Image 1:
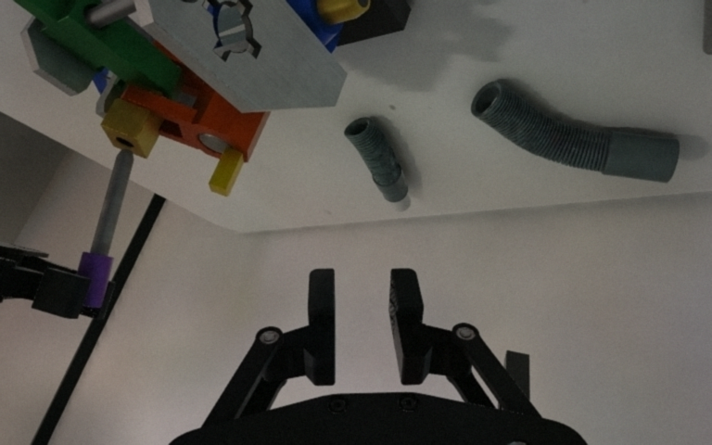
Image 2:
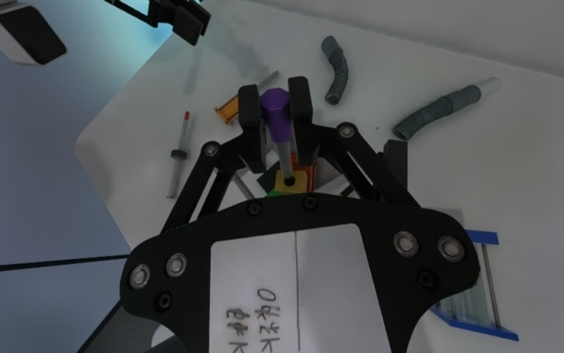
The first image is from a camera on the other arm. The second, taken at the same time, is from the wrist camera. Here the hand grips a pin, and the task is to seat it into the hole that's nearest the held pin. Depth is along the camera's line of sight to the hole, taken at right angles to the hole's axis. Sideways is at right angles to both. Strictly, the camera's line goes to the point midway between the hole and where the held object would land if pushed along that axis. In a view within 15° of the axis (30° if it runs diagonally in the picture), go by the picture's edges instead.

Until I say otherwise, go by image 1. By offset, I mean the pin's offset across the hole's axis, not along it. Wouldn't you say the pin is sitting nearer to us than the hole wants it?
Yes

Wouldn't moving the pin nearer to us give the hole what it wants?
No

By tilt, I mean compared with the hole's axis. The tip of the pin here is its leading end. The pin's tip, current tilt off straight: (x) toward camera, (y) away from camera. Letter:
x

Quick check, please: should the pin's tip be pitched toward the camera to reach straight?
No

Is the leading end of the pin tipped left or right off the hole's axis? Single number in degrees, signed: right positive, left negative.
-11

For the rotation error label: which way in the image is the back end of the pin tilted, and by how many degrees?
Right, 11°
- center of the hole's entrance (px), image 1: (124, 142)
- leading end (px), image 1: (127, 150)
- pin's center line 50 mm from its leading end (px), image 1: (100, 250)
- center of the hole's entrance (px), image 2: (289, 180)
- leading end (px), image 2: (287, 175)
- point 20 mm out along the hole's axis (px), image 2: (283, 172)
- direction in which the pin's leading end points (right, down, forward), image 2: [0.10, 0.43, 0.89]
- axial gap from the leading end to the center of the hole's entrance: 3.5 mm
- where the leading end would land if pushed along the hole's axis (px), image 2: (288, 176)
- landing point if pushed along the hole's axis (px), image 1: (130, 144)

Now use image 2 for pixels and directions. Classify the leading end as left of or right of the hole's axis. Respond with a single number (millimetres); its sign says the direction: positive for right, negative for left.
-0.5
